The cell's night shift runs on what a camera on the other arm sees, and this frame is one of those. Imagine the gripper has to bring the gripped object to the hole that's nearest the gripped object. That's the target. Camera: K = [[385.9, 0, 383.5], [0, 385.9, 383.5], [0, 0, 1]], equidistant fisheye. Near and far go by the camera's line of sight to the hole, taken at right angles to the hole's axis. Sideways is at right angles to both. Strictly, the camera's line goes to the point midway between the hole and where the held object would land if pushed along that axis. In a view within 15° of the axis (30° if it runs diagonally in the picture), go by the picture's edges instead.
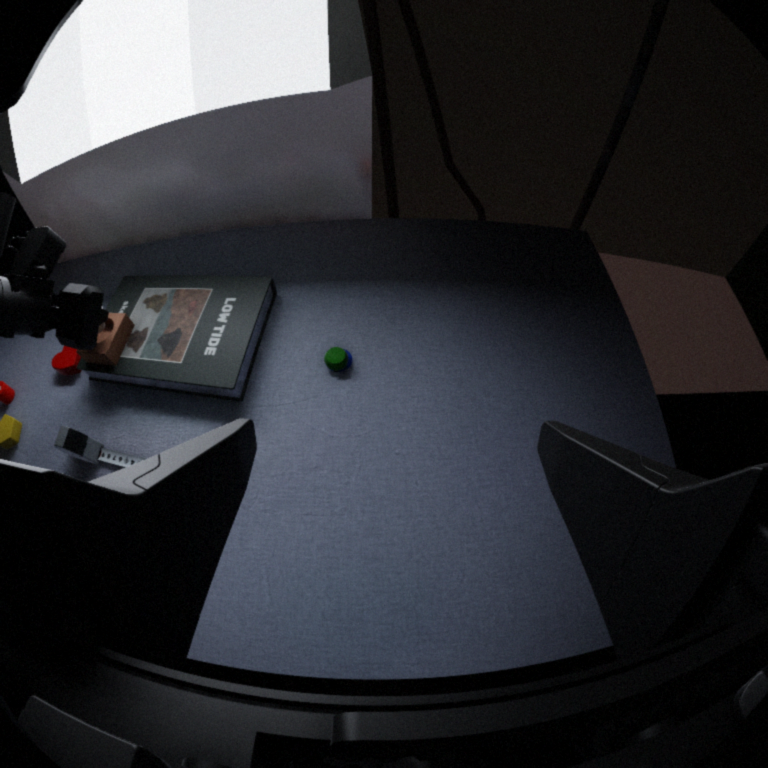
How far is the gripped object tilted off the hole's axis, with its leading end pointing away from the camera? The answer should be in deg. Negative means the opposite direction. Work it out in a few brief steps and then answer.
If it were straight, the gripped object would be seen about 53° from end-on
It's seen about 55° from end-on
Its tail end leans 55 - 53 = 2° further from the camera, so its leading end points nearer to the camera
Answer: -2
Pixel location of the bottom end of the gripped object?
(99, 327)
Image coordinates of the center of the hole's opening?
(101, 330)
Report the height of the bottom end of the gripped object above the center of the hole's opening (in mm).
4.8 mm
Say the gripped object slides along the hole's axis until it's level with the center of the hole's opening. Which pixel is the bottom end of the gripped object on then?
(100, 330)
